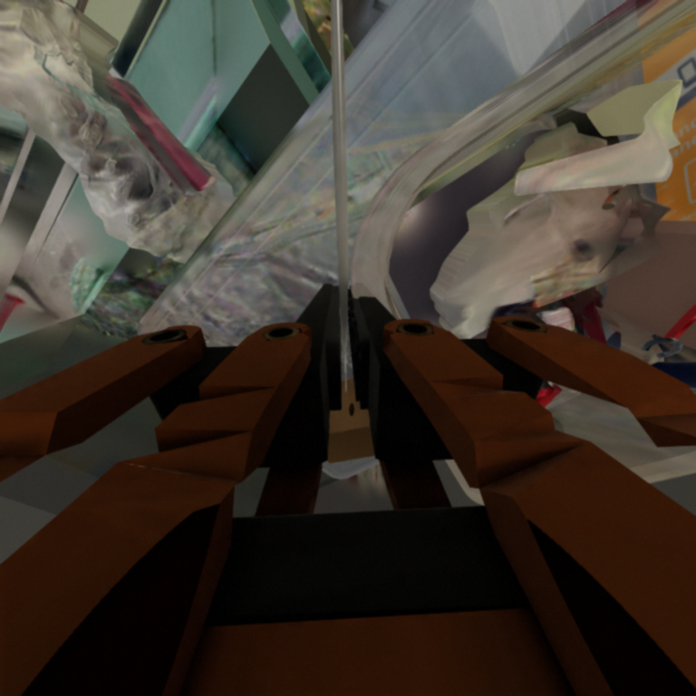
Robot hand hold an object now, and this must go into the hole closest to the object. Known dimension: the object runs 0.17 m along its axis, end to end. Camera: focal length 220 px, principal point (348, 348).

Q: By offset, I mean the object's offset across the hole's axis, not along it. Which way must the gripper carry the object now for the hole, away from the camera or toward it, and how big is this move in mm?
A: Toward the camera, 2.3 mm.
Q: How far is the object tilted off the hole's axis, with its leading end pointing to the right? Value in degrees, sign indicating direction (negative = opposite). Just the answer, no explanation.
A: -14
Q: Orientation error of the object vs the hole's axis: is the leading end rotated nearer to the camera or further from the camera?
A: Nearer
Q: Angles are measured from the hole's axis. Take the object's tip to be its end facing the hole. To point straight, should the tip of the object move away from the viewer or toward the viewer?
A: away
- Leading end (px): (346, 392)
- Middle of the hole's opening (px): (351, 409)
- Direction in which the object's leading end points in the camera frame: [0.01, 0.82, 0.57]
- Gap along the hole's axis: 15.2 mm
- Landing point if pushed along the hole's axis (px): (351, 406)
